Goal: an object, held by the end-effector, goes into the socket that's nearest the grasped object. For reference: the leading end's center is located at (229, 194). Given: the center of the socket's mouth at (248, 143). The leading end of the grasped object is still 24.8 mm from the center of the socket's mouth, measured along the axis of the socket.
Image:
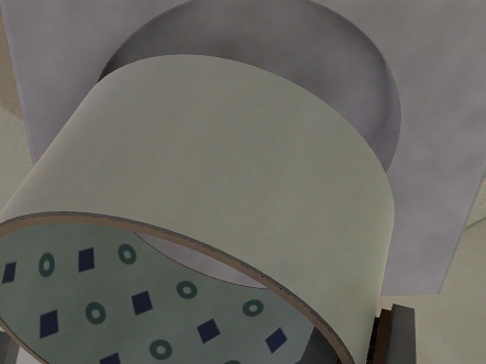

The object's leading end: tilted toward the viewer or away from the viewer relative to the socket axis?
toward
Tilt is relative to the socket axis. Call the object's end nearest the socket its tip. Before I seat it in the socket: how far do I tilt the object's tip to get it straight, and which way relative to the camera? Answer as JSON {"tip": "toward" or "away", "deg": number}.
{"tip": "away", "deg": 6}
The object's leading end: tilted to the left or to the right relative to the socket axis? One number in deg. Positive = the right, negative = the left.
+22
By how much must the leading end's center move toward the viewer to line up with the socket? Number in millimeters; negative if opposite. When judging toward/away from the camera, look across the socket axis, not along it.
-3
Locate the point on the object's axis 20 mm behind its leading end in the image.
(202, 257)
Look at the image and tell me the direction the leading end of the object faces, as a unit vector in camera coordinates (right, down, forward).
[0.26, -0.73, 0.64]
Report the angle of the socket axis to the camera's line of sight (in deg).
36 degrees
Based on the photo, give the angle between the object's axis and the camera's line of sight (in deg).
51 degrees
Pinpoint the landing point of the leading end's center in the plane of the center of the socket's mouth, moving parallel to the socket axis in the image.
(225, 136)
